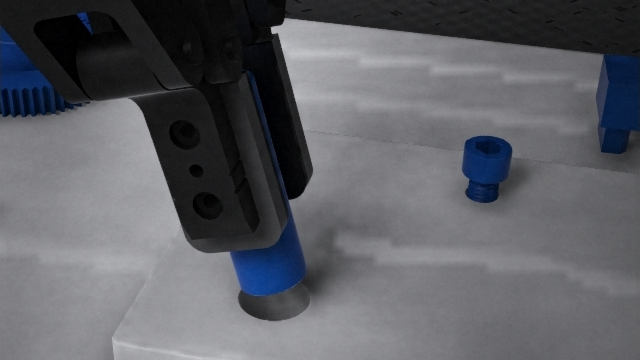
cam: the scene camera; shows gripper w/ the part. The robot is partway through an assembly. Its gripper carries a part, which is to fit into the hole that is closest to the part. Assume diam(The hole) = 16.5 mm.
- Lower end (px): (274, 277)
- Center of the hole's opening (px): (274, 297)
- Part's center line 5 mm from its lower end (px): (268, 259)
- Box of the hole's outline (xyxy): [239, 275, 310, 320]
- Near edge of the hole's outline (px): (274, 320)
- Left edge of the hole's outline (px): (238, 297)
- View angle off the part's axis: 62°
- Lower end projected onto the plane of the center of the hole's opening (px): (274, 298)
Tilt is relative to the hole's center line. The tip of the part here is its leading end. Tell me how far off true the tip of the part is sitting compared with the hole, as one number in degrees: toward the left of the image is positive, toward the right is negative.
-15°
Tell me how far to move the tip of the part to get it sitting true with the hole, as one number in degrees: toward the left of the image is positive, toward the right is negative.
15°
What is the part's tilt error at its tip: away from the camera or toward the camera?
The tip is off by 8° toward the camera.
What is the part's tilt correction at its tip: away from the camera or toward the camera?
The tip needs 8° away from the camera.
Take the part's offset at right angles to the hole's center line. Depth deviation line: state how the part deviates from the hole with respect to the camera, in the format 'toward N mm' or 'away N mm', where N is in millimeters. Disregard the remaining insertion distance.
toward 0.7 mm
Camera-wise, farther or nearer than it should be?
Nearer
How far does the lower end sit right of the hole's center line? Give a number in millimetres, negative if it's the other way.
-0.1
